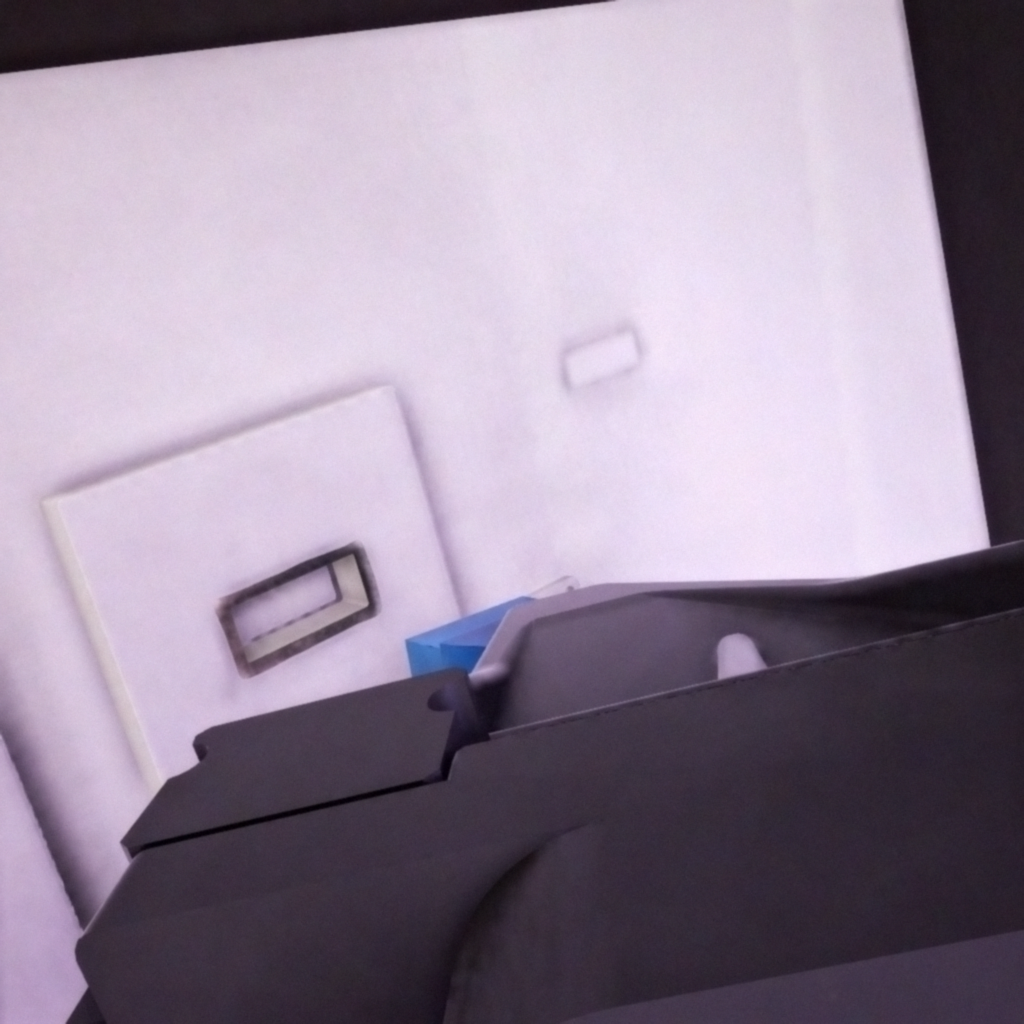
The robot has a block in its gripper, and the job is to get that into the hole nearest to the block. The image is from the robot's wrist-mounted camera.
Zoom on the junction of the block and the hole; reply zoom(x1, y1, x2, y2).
zoom(100, 400, 630, 930)
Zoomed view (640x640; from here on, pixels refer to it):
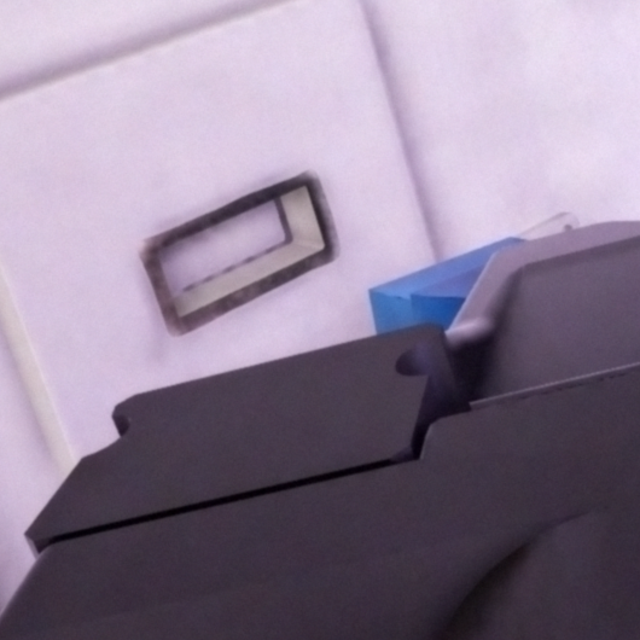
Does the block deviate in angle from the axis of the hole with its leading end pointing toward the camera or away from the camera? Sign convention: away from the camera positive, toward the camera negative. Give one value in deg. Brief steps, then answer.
If it were straight, the block would be seen about 36° from end-on
It's seen about 37° from end-on
Its back end leans 37 - 36 = 1° away from the camera, so its leading end points toward the camera
Answer: -1
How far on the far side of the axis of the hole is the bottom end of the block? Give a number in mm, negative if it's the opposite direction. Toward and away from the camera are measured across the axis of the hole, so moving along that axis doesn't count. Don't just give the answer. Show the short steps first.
Leading end at (447, 292), hole at (246, 249)
Gap along the axis ≈ 26.9 mm
Pushed straight in, it lands at (316, 262)
Its miss has a component of 71.5 px away from the camera
Scale that way ≈ 7.56 px/mm
Offset = 71.5 / 7.56 = 9.5 mm
Answer: 9.5
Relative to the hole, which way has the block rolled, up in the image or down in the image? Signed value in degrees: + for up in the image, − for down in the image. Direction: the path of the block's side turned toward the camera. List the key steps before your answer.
Across its leading end, its midline runs from (441, 261) to (452, 322)
Matched to the hole, that would run from (439, 263) to (455, 321)
So it's rolled about 7° up in the image
Answer: 7
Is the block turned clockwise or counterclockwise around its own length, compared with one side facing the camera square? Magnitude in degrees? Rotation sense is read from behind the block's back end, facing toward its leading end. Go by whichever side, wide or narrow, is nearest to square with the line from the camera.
29° counterclockwise
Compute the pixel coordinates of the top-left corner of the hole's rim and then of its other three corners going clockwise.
(155, 251), (308, 182), (329, 248), (179, 321)
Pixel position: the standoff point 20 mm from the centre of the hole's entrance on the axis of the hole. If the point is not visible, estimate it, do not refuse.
(335, 270)
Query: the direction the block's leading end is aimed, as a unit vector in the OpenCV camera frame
[-0.61, -0.05, 0.79]
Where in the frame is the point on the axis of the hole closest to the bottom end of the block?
(371, 278)
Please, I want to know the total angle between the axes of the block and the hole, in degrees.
1
